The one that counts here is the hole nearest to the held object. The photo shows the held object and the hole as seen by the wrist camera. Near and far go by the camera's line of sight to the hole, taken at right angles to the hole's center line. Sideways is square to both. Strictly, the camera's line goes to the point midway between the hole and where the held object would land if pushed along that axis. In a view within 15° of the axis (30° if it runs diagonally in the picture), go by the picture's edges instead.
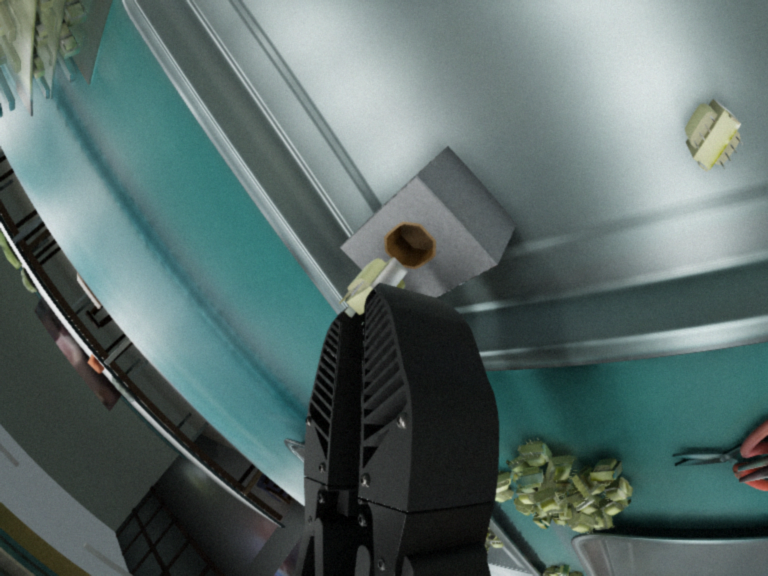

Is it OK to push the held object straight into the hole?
Not yet. Swing the held object's back end 5 degrees to the near side, pivoting on its leading end. Move the held object 2 mm to the near side. Then slide it straight in.
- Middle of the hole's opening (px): (409, 246)
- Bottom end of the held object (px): (387, 272)
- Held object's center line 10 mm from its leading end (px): (371, 292)
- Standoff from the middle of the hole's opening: 15 mm
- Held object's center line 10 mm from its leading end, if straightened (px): (372, 291)
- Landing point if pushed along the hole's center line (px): (407, 248)
